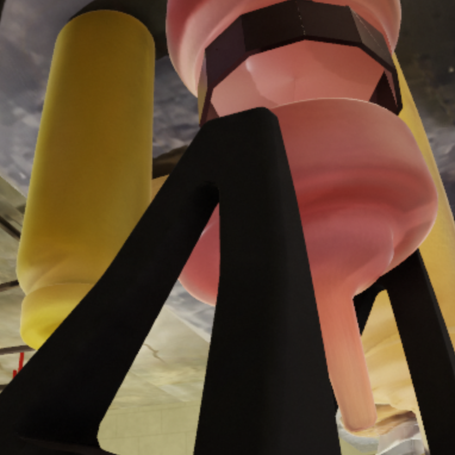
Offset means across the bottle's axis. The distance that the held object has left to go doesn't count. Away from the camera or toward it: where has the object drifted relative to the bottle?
Toward it

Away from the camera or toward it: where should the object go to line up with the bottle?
Away from it

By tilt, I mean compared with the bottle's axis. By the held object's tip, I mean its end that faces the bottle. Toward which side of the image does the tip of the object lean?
Left

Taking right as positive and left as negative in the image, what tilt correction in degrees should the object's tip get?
7°

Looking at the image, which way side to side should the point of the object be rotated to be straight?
Right

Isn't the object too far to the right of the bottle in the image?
No

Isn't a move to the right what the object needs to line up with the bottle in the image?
Yes

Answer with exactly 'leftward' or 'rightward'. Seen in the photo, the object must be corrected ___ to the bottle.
rightward
